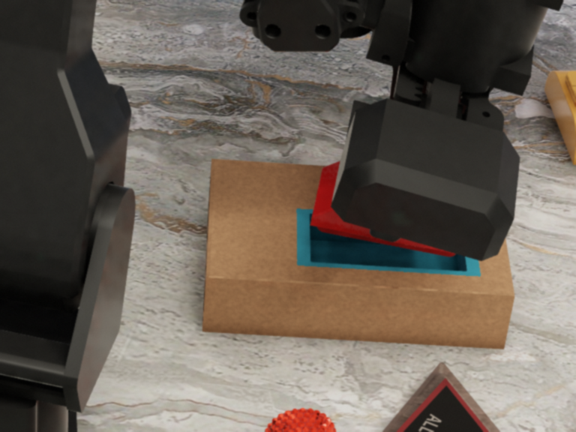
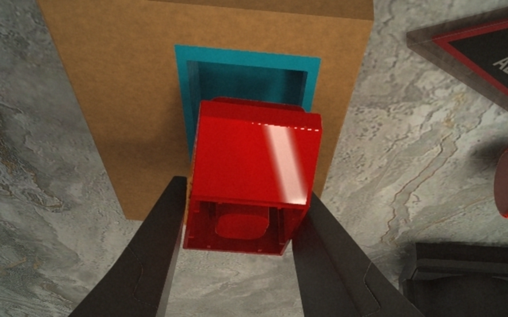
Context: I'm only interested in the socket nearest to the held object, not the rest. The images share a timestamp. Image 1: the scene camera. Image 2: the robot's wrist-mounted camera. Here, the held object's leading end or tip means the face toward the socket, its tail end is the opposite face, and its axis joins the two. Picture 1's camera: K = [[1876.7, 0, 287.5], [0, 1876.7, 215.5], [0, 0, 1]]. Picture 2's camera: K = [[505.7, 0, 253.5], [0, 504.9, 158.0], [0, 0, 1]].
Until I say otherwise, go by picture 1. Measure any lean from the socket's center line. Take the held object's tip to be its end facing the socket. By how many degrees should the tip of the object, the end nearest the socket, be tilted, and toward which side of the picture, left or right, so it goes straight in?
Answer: 3° to the right
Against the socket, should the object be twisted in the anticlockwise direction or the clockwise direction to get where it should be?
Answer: anticlockwise
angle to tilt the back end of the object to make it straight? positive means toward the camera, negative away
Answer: -6°
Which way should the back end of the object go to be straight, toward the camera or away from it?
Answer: Away from the camera, by 6°.
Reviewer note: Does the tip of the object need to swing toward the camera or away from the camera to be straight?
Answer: The tip needs to swing 6° toward the camera.
